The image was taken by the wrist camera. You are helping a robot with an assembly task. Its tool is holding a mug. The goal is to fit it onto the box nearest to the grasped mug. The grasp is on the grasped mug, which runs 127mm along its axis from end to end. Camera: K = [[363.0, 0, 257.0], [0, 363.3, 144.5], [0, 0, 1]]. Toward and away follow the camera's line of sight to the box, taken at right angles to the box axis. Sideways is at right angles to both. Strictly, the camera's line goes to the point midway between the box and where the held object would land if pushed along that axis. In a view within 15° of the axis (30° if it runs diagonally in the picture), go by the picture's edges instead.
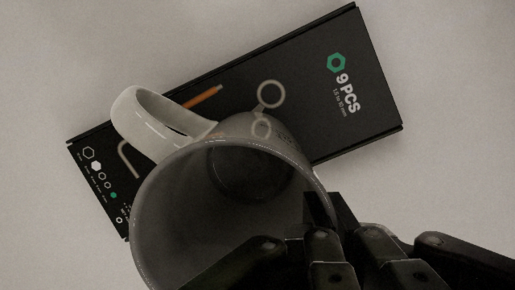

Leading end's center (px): (251, 158)
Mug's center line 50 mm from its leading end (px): (246, 180)
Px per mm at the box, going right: 1.3
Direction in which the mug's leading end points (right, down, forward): [0.04, -0.22, 0.97]
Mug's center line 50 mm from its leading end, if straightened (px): (244, 183)
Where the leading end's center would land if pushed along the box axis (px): (252, 154)
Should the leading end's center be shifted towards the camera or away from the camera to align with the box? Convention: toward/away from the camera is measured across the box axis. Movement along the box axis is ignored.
Towards
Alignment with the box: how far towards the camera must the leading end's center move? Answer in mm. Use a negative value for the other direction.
5.1
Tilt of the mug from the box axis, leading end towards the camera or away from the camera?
Away
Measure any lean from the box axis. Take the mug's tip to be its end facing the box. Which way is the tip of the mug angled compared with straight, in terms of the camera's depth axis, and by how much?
Away from the camera, 3°
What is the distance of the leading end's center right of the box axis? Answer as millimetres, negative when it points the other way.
23.4
